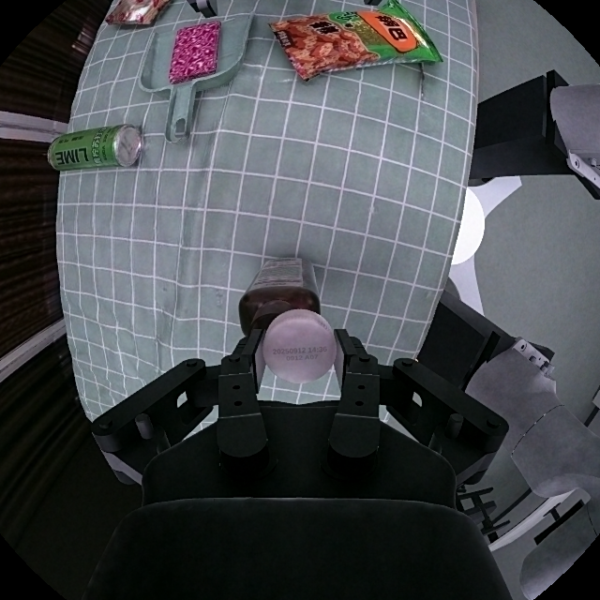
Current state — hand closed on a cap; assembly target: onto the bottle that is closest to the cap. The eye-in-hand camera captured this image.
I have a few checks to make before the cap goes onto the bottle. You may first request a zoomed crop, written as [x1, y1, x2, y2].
[240, 240, 400, 400]
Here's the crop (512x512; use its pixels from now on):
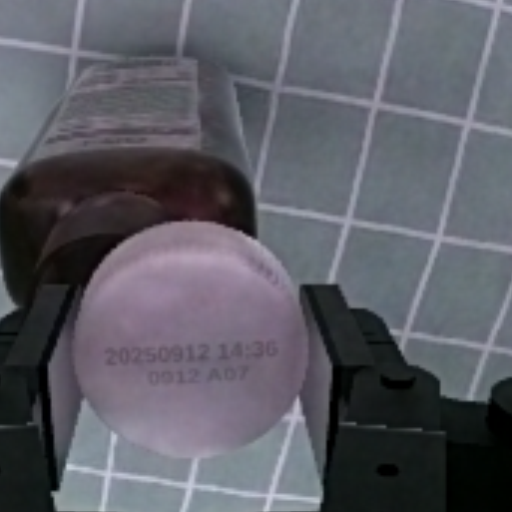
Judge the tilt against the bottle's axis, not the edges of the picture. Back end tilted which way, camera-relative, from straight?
Toward the camera.
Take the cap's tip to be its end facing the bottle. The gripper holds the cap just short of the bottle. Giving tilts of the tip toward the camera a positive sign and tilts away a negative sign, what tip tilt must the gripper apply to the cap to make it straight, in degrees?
+6°
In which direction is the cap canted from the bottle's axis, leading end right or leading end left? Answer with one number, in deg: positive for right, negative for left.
0
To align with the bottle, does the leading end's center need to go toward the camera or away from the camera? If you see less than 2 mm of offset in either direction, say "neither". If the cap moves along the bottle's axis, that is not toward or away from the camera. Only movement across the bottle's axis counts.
away
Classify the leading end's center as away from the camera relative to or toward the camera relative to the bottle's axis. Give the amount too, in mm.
toward, 3 mm
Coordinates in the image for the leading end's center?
(190, 326)
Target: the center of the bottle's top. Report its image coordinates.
(111, 314)
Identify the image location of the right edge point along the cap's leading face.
(299, 337)
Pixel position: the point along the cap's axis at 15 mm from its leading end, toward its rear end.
(190, 360)
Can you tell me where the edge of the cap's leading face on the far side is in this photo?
(178, 422)
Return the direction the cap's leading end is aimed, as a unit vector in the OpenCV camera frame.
[0.00, -0.24, 0.97]
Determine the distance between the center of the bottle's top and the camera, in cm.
16.5 cm
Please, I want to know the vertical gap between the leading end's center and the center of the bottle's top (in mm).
7 mm
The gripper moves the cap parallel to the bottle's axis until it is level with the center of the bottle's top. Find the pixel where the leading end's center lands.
(190, 308)
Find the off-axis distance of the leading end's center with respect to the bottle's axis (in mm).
16 mm
